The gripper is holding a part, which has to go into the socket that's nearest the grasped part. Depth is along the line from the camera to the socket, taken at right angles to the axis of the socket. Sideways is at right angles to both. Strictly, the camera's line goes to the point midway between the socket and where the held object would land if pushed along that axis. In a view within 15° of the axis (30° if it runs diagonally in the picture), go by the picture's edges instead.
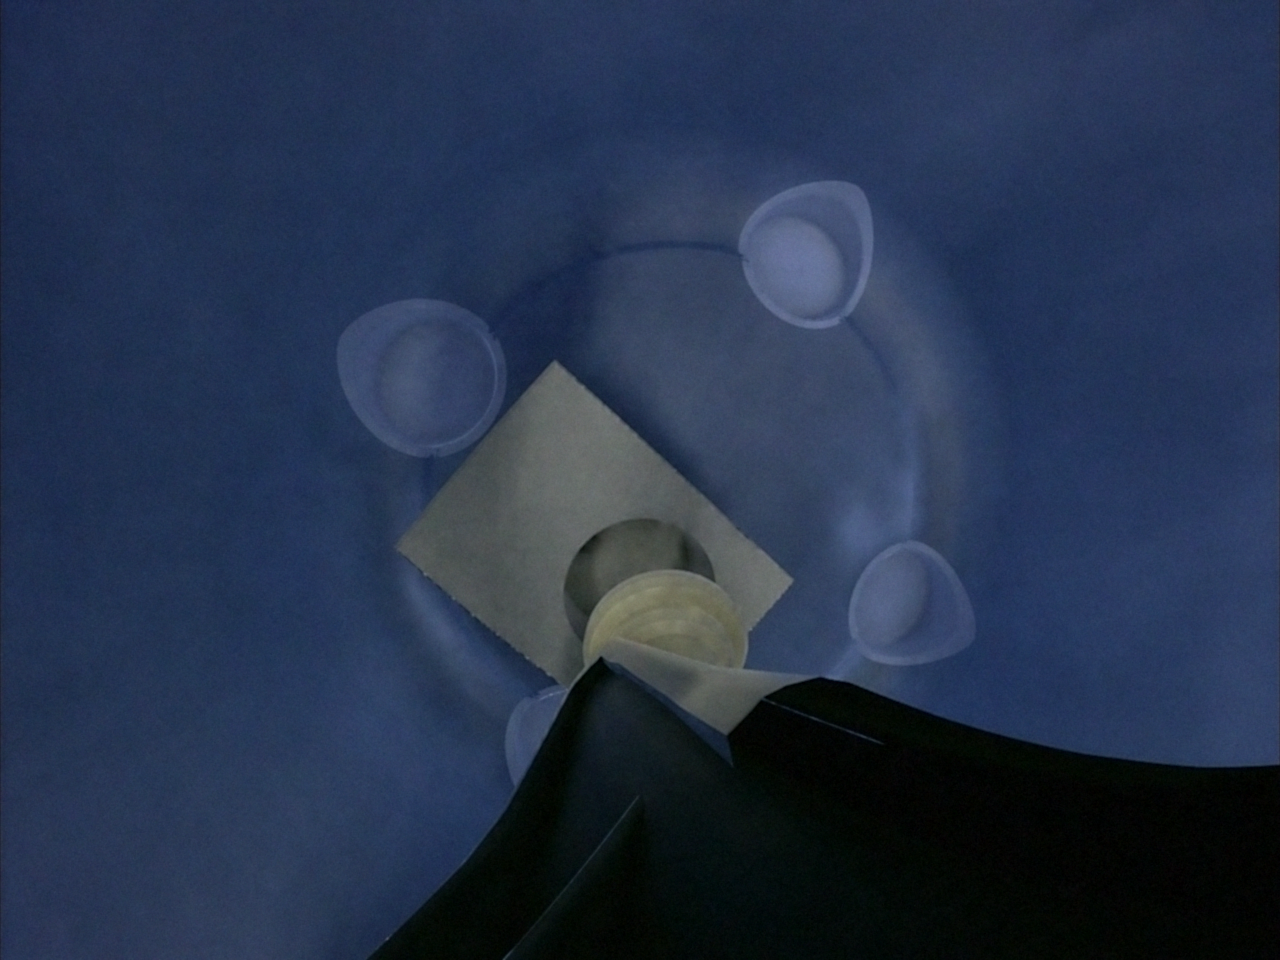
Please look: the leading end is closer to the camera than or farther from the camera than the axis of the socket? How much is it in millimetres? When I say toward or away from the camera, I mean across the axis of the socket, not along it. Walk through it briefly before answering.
Leading end at [664, 641], socket at [641, 594]
Gap along the axis ≈ 21.5 mm
Pushed straight in, it lands at [643, 602]
Its miss has a component of 8.1 px farther from the camera
Scale that way ≈ 4.75 px/mm
Offset = 8.1 / 4.75 = 1.7 mm
Answer: Farther, 1.7 mm
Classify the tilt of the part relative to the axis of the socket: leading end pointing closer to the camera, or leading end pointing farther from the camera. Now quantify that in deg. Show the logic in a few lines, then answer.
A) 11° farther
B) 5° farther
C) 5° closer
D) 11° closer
Leading end at [664, 641]
10 mm back along its center line: [671, 674]
If it were straight, that would be at [677, 666]
The difference has a component of 4.9 px farther from the camera
At about 6.01 px/mm, that's 4.9 / 6.01 = 0.8 mm
Its tail end leans asin(0.8 / 10) = 5° that way, so its leading end points closer to the camera
Answer: C
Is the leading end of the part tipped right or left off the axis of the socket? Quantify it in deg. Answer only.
Right, 8°
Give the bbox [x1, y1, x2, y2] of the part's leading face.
[584, 568, 742, 705]
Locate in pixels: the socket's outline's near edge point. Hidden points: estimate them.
[605, 527]
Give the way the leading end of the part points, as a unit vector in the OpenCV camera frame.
[-0.05, -0.22, 0.97]
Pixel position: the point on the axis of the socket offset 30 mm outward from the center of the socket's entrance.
[672, 652]
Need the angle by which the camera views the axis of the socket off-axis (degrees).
19°
